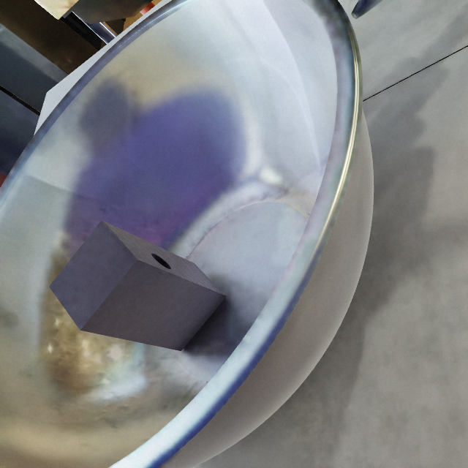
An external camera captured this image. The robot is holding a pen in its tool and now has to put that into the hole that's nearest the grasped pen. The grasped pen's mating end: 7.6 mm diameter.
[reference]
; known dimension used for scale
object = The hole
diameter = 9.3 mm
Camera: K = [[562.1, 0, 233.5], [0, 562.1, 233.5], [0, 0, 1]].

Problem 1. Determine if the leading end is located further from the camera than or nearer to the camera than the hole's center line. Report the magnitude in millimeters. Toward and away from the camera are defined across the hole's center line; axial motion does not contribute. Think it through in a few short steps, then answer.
Leading end at [354, 15], hole at [161, 261]
Gap along the axis ≈ 112.5 mm
Pushed straight in, it lands at [156, 260]
Its miss has a component of 2.0 px nearer to the camera
Scale that way ≈ 0.55 px/mm
Offset = 2.0 / 0.55 = 3.6 mm
Answer: nearer, 3.6 mm
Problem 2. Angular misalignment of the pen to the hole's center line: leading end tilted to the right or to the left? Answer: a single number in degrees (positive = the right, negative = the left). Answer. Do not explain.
-4
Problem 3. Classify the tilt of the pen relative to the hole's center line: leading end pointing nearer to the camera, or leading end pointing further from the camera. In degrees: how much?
nearer, 3 degrees
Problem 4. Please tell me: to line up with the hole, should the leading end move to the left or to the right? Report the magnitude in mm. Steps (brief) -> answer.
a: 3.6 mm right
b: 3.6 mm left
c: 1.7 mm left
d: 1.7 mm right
Leading end at [354, 15], hole at [161, 261]
Gap along the axis ≈ 112.5 mm
Pushed straight in, it lands at [156, 260]
Its miss has a component of 4.5 px to the left
Scale that way ≈ 2.68 px/mm
Offset = 4.5 / 2.68 = 1.7 mm
Answer: d
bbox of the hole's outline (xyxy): [151, 253, 171, 269]
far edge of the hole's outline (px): [162, 259]
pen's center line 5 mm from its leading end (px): [363, 5]
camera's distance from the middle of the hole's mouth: 21.4 cm
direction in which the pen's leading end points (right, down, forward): [-0.69, 0.73, 0.02]
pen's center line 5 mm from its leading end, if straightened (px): [363, 4]
